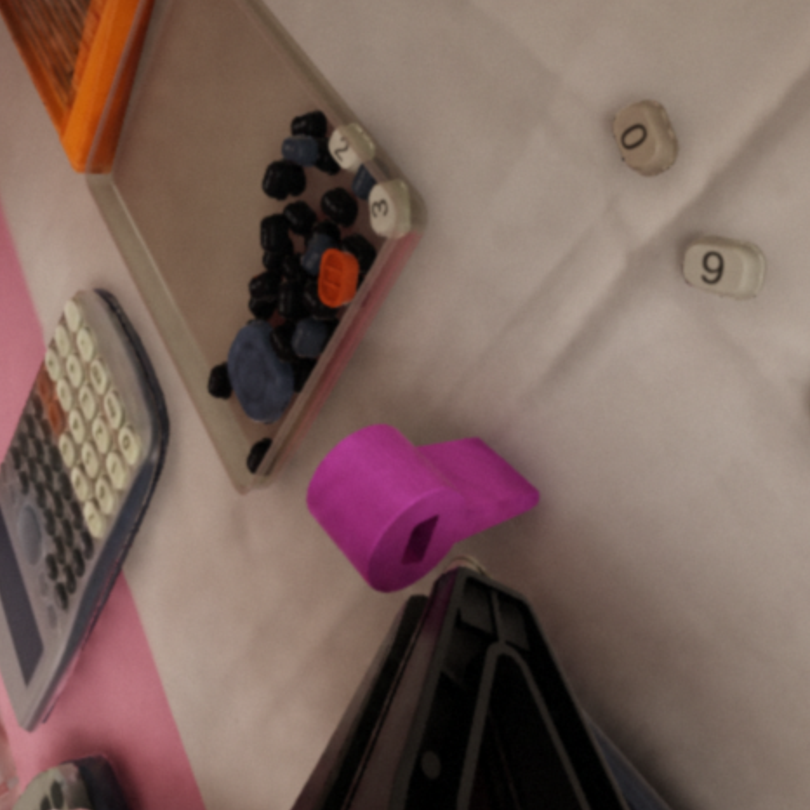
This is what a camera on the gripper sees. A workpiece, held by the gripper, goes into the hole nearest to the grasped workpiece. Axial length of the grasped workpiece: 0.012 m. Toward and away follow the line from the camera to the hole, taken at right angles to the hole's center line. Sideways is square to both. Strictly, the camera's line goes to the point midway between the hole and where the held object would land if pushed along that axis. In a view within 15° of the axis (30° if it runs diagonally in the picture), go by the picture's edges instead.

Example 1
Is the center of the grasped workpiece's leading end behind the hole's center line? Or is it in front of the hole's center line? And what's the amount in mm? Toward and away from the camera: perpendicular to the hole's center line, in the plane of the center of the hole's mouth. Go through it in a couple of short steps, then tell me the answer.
Leading end at [443, 568], hole at [419, 541]
Gap along the axis ≈ 4.8 mm
Pushed straight in, it lands at [423, 546]
Its miss has a component of 6.5 px away from the viewer
Scale that way ≈ 3.23 px/mm
Offset = 6.5 / 3.23 = 2.0 mm
Answer: 2.0 mm behind
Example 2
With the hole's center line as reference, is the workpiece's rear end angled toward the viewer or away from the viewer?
Away
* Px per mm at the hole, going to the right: 6.8
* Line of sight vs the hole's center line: 61°
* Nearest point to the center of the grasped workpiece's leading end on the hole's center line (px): [438, 563]
